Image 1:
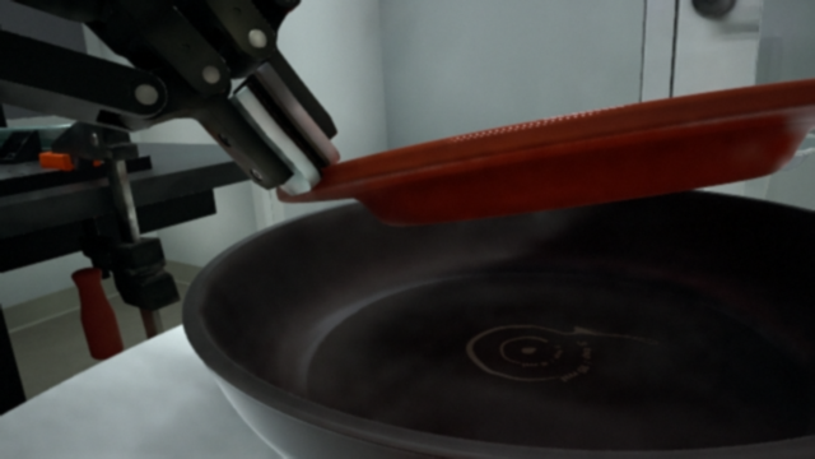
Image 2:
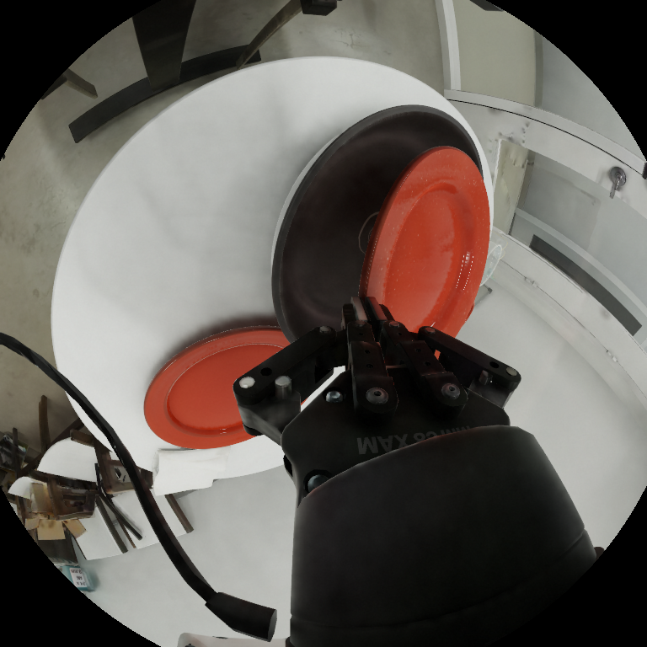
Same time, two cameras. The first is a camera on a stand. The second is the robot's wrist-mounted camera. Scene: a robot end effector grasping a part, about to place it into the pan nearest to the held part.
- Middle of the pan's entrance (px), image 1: (536, 247)
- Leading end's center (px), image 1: (565, 201)
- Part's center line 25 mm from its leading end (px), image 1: (558, 147)
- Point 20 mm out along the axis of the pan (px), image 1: (536, 205)
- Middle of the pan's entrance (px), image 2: (410, 256)
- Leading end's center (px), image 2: (430, 268)
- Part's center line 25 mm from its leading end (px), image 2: (449, 276)
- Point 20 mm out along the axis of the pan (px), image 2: (424, 265)
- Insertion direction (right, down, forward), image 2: [-0.53, -0.61, 0.59]
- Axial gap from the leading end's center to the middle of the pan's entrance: 20.3 mm
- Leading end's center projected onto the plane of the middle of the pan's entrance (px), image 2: (416, 260)
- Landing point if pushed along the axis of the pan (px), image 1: (565, 243)
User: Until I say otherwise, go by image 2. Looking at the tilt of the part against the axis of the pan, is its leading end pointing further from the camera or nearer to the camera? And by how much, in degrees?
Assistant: Further, 2.3°
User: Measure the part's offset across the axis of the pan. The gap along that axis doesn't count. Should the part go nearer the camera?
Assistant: Yes
